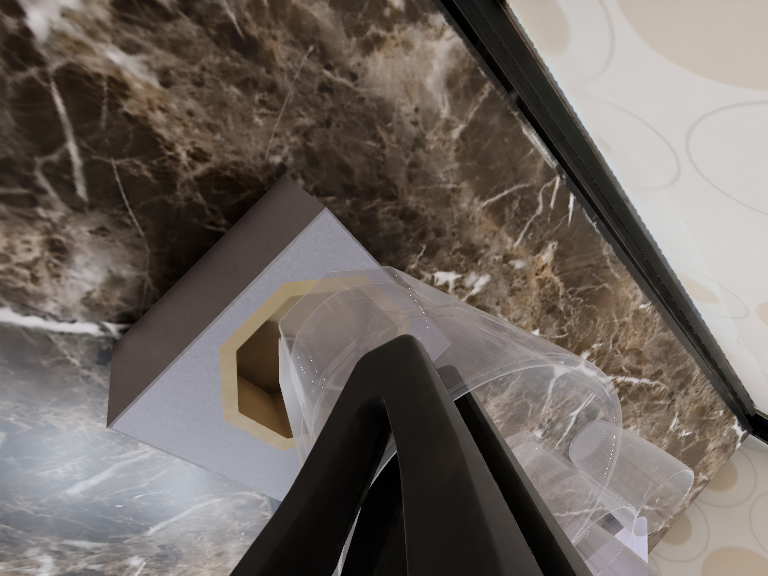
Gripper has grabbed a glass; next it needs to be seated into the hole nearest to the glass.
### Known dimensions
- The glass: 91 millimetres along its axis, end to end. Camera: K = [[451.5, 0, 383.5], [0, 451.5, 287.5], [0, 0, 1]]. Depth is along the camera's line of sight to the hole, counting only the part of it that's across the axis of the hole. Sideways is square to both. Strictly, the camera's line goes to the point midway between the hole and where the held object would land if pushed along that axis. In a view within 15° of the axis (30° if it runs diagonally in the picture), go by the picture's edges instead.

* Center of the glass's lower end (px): (354, 339)
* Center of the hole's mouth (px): (322, 366)
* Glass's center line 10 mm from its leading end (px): (364, 351)
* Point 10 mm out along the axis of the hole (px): (330, 380)
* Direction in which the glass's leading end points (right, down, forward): [-0.42, -0.36, 0.83]
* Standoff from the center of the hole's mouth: 5.0 mm
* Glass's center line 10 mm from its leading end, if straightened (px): (364, 352)
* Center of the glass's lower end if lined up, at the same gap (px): (326, 373)
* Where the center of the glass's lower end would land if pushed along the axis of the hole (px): (350, 333)

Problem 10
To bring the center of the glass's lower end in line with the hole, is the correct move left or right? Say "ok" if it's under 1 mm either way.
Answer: Left

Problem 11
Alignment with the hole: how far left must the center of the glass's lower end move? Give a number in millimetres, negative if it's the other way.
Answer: 17.1

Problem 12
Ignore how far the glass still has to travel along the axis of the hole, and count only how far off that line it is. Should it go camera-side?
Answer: No.

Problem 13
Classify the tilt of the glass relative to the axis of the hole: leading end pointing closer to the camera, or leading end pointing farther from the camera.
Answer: Farther

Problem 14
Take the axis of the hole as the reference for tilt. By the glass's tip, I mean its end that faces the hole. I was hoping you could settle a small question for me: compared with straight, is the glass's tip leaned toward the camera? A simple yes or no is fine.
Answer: No
